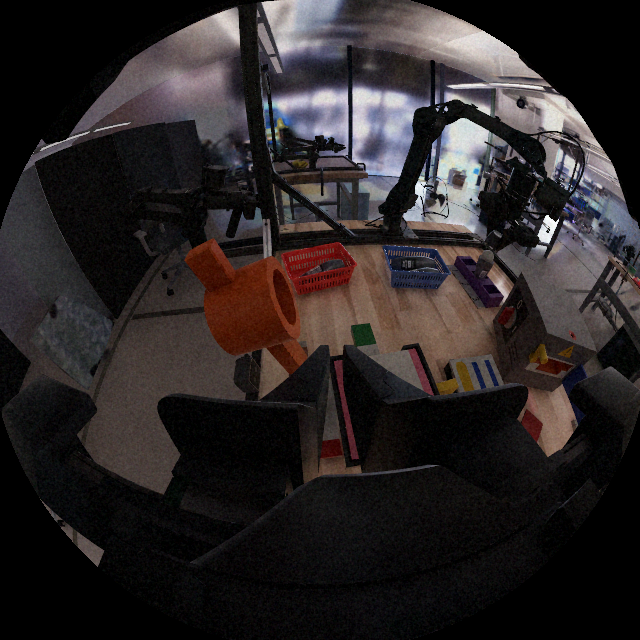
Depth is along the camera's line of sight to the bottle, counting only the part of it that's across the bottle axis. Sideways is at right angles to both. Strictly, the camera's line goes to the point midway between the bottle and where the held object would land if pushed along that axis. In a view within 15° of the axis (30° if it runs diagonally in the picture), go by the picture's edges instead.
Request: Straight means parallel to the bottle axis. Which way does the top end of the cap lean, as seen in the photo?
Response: Right
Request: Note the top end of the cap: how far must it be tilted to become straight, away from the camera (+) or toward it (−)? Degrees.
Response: 5°
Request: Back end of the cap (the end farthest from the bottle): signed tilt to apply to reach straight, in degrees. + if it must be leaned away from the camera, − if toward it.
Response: 5°
